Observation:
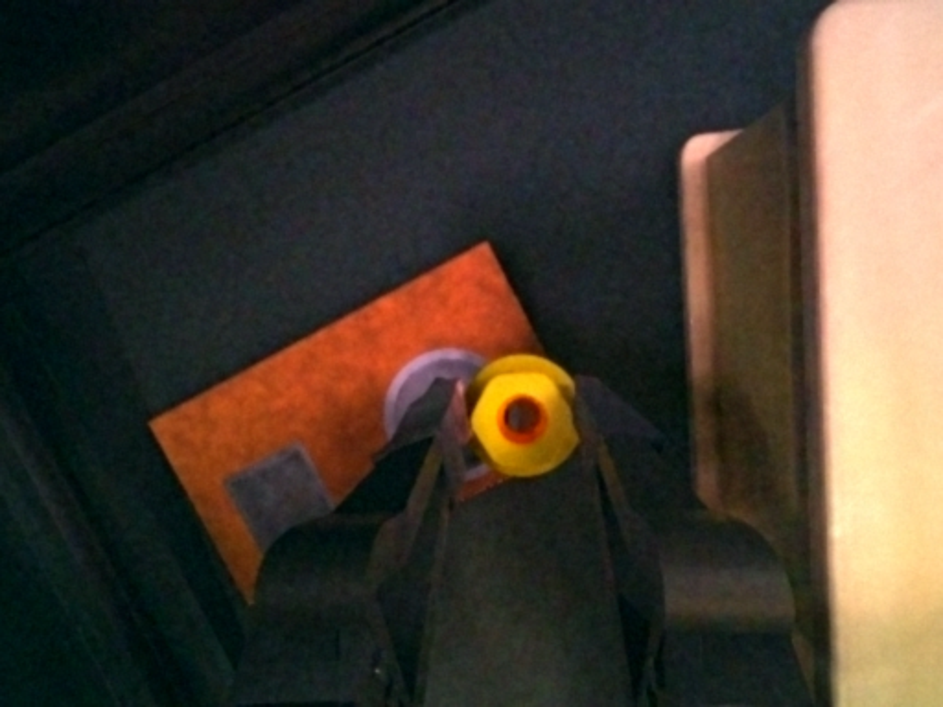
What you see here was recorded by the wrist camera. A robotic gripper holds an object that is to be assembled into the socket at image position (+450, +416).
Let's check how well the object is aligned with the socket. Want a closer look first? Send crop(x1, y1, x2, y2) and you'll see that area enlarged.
crop(310, 200, 700, 590)
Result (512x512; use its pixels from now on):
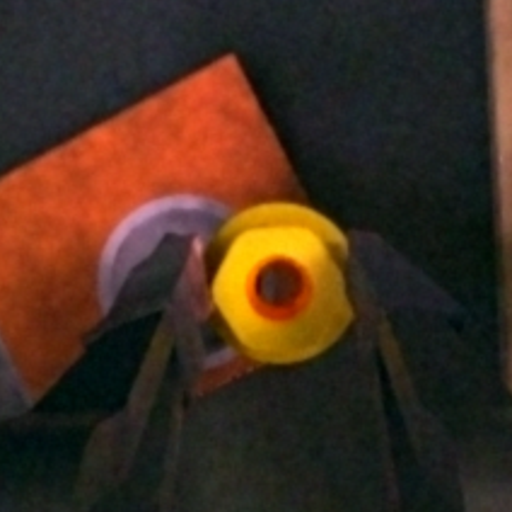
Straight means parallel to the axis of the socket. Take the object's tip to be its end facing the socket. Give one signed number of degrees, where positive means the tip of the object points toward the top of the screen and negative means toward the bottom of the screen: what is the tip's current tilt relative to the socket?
-5
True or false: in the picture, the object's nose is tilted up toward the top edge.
False
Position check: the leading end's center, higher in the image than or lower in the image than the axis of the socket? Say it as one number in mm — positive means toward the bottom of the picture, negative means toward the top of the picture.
-5.8
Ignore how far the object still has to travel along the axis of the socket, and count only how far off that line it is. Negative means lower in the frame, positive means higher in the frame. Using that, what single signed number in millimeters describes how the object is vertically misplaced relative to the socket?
+5.8 mm
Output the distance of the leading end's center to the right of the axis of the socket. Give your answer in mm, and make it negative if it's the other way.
23.5
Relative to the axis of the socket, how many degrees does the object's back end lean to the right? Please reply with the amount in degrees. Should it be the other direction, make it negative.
-1
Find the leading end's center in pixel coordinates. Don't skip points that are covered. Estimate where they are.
(279, 282)
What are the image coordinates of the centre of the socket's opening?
(185, 283)
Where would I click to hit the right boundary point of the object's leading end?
(359, 283)
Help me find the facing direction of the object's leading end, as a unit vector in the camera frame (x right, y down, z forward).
[0.10, -0.01, 1.00]
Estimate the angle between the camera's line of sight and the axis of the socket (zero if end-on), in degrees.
12°
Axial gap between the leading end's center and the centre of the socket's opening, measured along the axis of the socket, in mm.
Can't tell exactly when looking along the axis: roughly 16 to 39 mm. A look from the side would settle it.
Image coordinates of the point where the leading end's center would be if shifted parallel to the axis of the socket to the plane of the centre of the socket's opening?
(278, 262)
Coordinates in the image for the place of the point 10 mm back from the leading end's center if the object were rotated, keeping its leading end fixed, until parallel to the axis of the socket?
(279, 290)
